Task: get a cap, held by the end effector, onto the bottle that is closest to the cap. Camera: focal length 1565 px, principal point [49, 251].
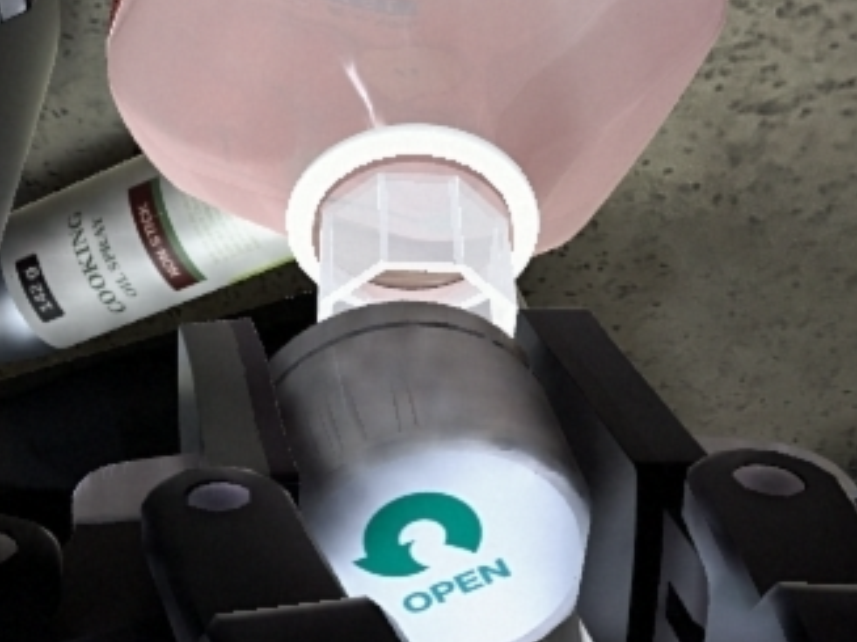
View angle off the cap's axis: 39 degrees

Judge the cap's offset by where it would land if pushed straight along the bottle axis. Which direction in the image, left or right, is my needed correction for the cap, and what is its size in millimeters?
Right, 3 mm

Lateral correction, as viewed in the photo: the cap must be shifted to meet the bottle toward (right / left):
Right

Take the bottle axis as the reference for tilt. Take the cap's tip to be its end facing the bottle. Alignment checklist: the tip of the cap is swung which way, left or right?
left

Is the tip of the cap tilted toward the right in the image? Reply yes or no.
no
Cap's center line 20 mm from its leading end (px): [429, 557]
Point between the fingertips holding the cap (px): [379, 402]

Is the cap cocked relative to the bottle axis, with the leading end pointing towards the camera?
No

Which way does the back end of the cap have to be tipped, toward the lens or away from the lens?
Away from the lens
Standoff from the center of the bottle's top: 30 mm
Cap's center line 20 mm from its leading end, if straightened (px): [397, 581]
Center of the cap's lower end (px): [391, 426]

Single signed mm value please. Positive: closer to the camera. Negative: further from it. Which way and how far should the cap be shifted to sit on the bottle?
-15

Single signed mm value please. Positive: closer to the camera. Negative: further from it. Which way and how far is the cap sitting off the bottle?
15
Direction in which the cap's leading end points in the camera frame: [0.01, -0.51, 0.86]
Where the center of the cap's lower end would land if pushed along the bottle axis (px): [384, 242]
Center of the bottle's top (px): [415, 334]
